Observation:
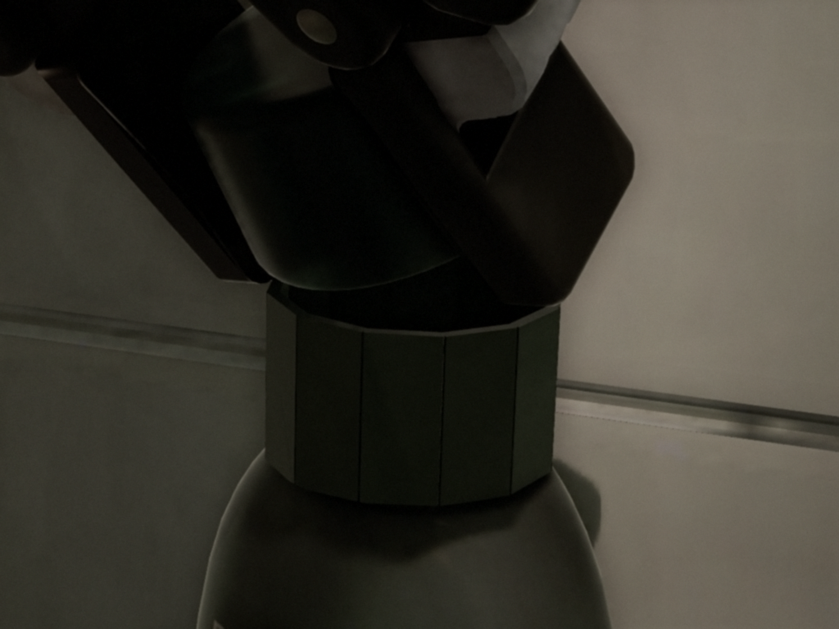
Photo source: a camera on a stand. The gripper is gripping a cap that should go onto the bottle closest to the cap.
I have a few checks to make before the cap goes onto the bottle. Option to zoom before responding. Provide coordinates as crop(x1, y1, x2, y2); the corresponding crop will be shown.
crop(150, 0, 640, 490)
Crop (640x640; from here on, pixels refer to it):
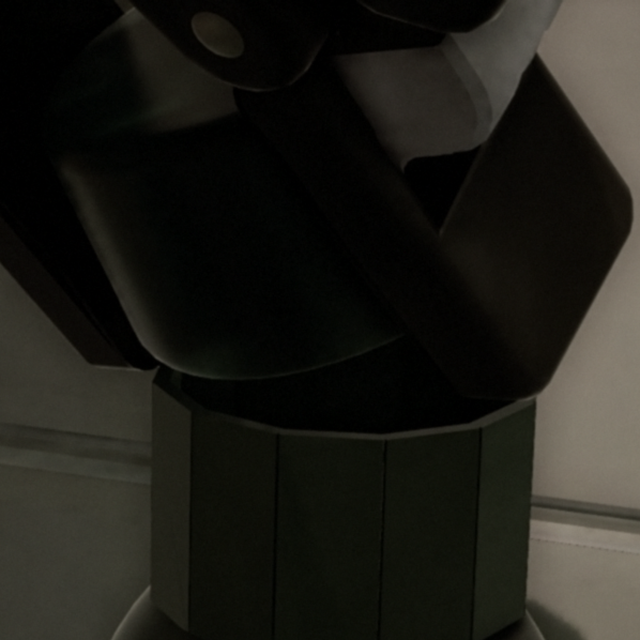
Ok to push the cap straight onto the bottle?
No. Swing the cap's rear end 23° right and 14° away from the camera, pivoting on its lower end. Then guide it straight on.
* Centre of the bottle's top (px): (346, 375)
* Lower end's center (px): (345, 264)
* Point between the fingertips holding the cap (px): (366, 309)
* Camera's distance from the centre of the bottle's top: 25.0 cm
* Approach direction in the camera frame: [-0.02, 0.95, 0.31]
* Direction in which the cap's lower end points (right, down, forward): [0.38, 0.79, 0.49]
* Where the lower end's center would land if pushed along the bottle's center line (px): (343, 374)
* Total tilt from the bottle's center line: 27°
